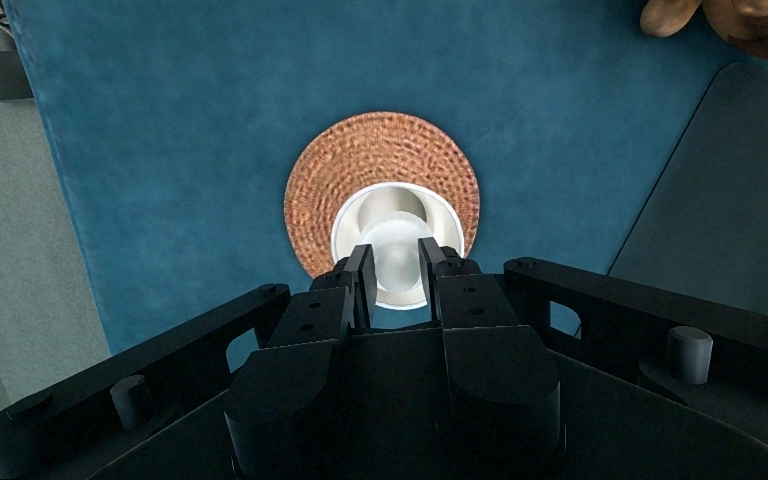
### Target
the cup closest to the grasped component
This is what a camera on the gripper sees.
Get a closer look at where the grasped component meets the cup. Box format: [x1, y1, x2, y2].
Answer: [260, 100, 480, 320]
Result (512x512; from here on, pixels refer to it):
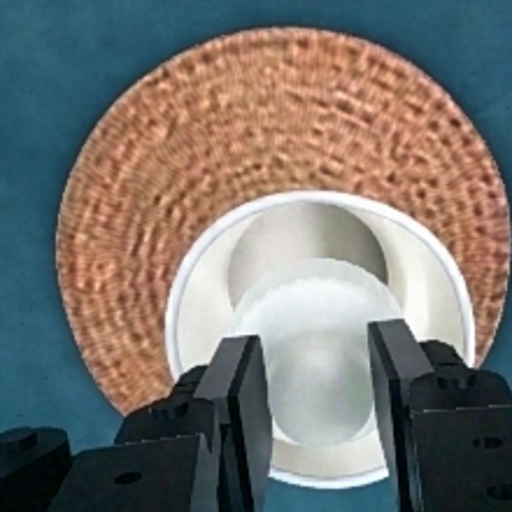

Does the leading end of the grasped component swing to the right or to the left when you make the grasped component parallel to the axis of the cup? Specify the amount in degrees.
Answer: 4° left

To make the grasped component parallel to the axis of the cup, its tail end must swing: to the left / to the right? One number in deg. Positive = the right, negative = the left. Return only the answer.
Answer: 4

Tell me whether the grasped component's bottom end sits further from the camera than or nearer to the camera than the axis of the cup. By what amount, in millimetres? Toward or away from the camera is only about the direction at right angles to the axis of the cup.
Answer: 5 mm nearer

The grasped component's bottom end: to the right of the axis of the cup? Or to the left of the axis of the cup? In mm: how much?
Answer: 0 mm

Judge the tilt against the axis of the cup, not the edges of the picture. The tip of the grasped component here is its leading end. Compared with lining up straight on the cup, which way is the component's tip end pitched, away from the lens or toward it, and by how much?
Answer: Toward the lens, 6°

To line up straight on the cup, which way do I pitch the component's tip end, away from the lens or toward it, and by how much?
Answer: Away from the lens, 6°

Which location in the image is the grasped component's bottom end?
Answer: [317, 342]

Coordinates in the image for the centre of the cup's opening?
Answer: [320, 347]

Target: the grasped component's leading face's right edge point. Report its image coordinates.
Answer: [405, 324]

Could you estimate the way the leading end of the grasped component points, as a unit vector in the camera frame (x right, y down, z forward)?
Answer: [0.01, -0.37, 0.93]

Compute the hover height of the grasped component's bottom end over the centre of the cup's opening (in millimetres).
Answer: 11

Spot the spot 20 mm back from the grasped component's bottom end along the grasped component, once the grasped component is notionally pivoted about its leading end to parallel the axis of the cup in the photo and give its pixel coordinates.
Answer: [324, 371]

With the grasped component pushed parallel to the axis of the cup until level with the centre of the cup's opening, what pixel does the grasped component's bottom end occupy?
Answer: [314, 329]
